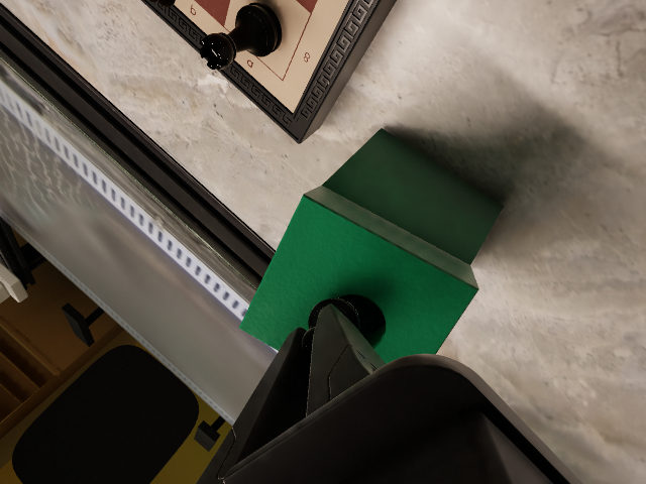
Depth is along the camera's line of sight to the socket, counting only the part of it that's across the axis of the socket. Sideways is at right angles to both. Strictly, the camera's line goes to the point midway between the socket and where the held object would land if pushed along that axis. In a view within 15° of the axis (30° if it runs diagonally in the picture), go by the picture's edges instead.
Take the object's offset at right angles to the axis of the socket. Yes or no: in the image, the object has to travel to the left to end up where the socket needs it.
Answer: No
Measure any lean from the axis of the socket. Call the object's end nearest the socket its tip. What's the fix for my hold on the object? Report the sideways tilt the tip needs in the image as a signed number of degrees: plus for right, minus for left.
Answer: -6°
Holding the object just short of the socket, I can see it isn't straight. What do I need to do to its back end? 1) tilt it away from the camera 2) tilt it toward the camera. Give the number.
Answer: 1
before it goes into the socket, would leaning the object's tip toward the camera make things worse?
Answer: no
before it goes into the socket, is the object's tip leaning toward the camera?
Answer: no
